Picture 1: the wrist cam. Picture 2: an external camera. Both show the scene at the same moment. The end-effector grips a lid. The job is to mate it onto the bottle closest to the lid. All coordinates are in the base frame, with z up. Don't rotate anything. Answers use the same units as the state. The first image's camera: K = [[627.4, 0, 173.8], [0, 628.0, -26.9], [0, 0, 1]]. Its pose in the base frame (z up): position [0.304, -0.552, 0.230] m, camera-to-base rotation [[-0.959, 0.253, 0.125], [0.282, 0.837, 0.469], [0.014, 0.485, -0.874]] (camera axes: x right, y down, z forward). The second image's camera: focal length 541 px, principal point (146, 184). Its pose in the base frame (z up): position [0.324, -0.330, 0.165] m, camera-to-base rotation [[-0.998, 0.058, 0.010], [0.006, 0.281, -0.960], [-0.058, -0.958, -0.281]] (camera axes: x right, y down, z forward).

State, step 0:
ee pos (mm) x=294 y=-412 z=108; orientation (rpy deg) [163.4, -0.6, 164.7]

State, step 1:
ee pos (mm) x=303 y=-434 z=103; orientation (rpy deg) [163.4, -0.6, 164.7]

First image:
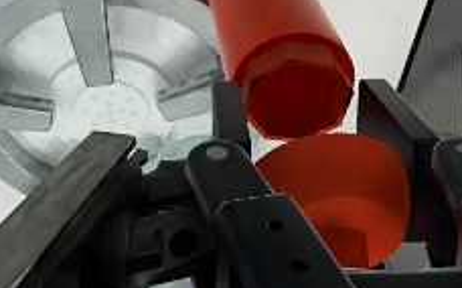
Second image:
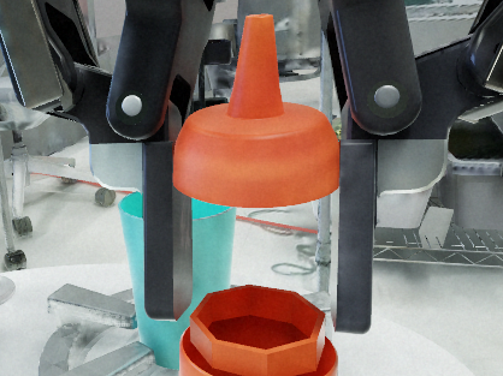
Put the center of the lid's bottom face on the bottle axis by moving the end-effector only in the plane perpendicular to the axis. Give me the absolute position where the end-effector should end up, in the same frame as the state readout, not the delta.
x=303 y=-430 z=103
